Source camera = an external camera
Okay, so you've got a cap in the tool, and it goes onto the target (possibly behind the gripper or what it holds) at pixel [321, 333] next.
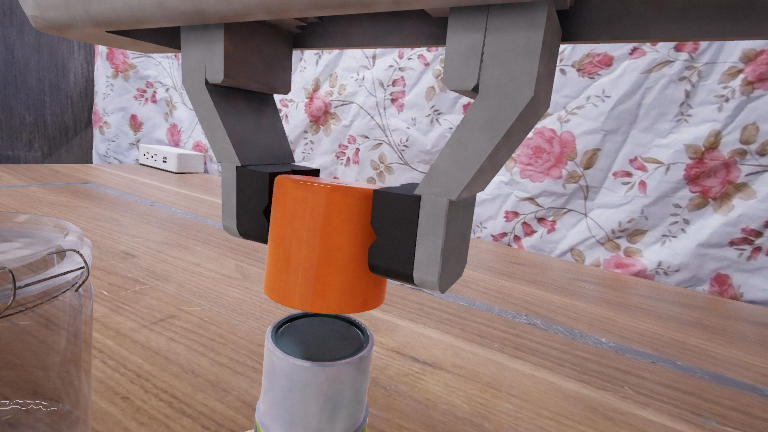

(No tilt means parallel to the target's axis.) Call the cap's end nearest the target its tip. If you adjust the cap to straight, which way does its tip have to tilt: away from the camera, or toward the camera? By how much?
Away from the camera, 5 degrees

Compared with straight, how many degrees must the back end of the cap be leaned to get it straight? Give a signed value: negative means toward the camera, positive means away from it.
-5°
